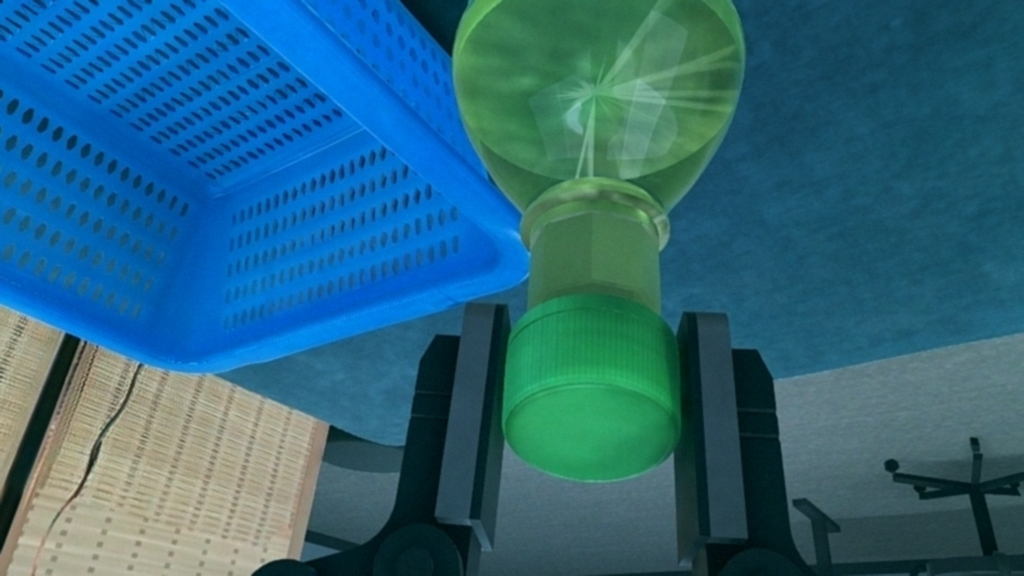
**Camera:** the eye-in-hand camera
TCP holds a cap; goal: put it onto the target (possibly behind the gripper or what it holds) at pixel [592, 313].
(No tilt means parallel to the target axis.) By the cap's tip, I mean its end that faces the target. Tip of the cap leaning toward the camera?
No

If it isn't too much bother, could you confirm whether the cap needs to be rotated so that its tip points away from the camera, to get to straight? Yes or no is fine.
No

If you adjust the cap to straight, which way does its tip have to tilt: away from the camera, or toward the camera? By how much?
Toward the camera, 15 degrees

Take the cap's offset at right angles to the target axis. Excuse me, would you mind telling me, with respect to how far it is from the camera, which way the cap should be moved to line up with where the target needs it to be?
Farther from the camera

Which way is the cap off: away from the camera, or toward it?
toward

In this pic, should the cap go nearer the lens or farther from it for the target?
Farther
